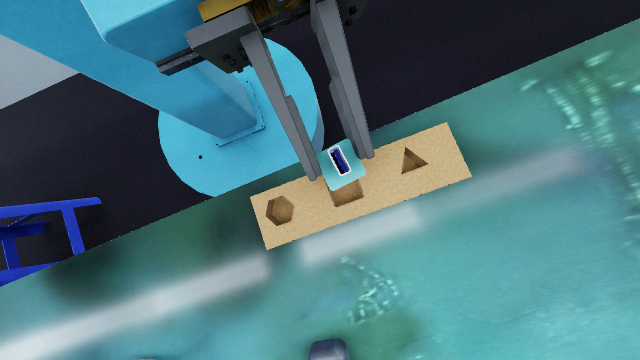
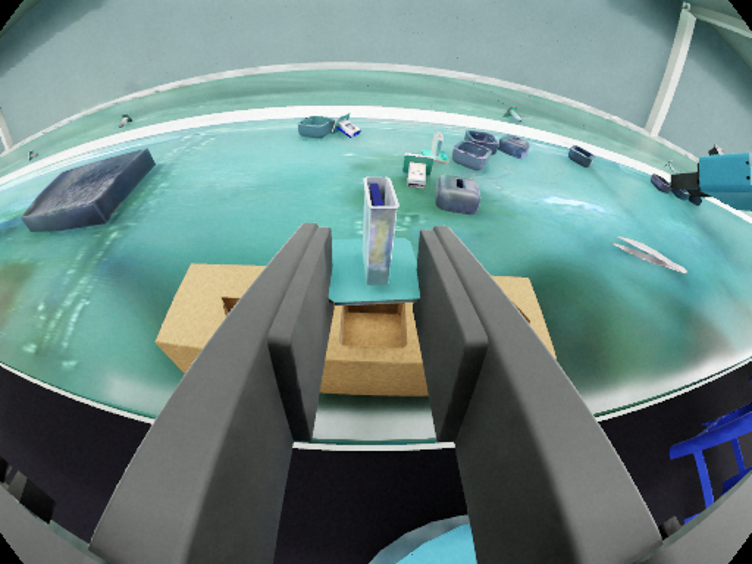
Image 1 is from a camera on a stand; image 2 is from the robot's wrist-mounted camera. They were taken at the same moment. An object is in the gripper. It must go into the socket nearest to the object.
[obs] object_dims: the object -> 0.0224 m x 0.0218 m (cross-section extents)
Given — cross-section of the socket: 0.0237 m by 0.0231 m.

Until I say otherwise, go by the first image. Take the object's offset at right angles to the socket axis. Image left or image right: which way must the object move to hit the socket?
Image right

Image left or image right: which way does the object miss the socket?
Image left

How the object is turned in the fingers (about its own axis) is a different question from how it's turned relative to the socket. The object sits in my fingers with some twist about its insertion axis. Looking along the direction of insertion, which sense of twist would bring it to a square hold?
Clockwise

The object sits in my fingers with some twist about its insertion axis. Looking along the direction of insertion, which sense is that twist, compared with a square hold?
Counterclockwise

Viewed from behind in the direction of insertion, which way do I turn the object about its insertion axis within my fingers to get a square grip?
Clockwise

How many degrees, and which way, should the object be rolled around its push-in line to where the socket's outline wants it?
7° clockwise.

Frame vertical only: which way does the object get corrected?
Toward the bottom

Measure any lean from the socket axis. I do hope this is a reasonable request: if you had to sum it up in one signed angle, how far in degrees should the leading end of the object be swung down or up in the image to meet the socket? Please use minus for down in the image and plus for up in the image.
-4°

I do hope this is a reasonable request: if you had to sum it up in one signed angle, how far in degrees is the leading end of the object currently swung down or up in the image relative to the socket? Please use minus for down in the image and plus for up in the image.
+4°
